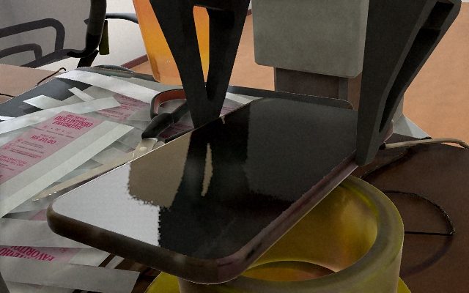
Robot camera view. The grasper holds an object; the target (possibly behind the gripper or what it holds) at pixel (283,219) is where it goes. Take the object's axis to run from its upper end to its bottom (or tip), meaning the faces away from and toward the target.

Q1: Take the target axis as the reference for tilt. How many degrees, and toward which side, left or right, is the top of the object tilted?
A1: 4 degrees, right

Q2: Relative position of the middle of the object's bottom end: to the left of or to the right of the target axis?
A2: left

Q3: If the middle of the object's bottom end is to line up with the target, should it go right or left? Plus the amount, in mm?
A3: 12.3 mm right

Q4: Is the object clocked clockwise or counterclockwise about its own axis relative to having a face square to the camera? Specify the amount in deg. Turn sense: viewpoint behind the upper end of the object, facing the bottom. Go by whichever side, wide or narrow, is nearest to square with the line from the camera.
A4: 30° clockwise

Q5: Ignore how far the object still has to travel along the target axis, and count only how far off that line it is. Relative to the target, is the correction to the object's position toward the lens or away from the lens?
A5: Toward the lens

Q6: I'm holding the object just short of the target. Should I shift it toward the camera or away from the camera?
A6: I should shift it toward the camera.

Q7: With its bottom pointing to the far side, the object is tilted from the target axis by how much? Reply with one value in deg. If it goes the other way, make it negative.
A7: -6

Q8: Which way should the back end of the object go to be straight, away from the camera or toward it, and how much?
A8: Toward the camera, 6 degrees.
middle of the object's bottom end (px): (251, 170)
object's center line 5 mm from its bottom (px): (251, 159)
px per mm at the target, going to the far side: 1.4
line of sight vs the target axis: 54°
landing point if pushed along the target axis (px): (253, 202)
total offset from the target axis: 18.3 mm
